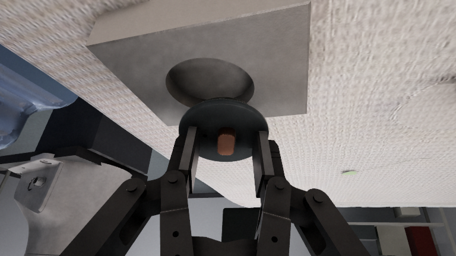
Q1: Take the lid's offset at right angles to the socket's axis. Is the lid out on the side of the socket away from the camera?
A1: Yes
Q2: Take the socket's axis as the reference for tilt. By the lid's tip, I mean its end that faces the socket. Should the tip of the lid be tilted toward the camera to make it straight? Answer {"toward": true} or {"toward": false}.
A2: {"toward": true}
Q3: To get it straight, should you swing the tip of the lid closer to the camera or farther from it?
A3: closer
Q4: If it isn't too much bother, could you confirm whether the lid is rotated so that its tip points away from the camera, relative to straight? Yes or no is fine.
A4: Yes
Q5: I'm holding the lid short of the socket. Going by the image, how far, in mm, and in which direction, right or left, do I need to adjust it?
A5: 11.8 mm, left
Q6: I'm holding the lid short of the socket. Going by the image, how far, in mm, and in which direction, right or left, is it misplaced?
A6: 11.8 mm, right
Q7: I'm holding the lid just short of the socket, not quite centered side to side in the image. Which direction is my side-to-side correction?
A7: Leftward.
